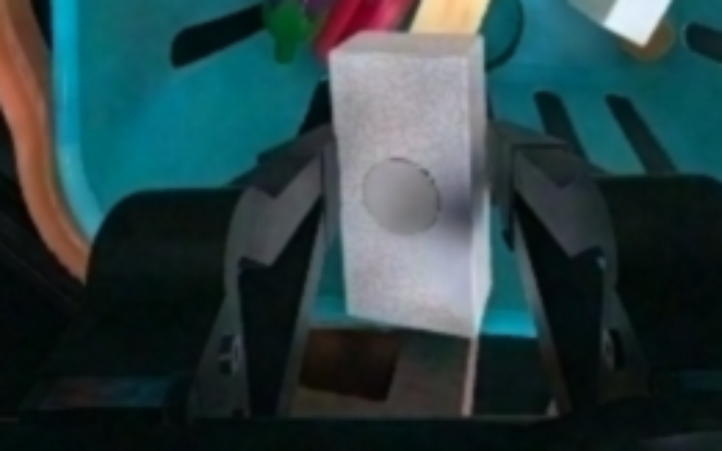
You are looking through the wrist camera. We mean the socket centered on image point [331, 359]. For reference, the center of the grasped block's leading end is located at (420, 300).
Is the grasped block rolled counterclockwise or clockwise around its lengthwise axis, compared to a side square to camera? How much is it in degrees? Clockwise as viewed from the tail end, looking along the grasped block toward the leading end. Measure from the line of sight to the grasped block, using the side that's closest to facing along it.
18.1° clockwise

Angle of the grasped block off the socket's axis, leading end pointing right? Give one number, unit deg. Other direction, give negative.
+4.2

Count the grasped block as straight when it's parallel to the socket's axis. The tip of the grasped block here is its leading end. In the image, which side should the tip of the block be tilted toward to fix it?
Left

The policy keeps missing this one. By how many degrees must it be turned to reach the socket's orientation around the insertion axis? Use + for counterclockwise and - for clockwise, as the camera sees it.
6.9°

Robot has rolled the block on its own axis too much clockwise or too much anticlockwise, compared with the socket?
clockwise

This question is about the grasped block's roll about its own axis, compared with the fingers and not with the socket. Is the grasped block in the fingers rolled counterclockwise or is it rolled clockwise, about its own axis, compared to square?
Clockwise

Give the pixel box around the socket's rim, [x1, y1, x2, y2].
[253, 322, 402, 403]

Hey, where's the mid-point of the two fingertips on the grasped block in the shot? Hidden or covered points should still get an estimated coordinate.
(416, 149)

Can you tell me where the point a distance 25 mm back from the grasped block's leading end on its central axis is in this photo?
(416, 210)

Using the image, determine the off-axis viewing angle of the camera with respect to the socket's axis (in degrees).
51.3

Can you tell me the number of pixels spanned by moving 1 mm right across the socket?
3.8

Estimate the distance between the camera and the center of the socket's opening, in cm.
19.0 cm

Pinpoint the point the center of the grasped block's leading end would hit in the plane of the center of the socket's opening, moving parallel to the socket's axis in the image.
(418, 362)

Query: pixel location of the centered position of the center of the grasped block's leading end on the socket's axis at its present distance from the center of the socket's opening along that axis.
(332, 297)

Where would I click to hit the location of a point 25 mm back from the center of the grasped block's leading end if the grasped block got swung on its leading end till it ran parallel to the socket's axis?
(423, 208)
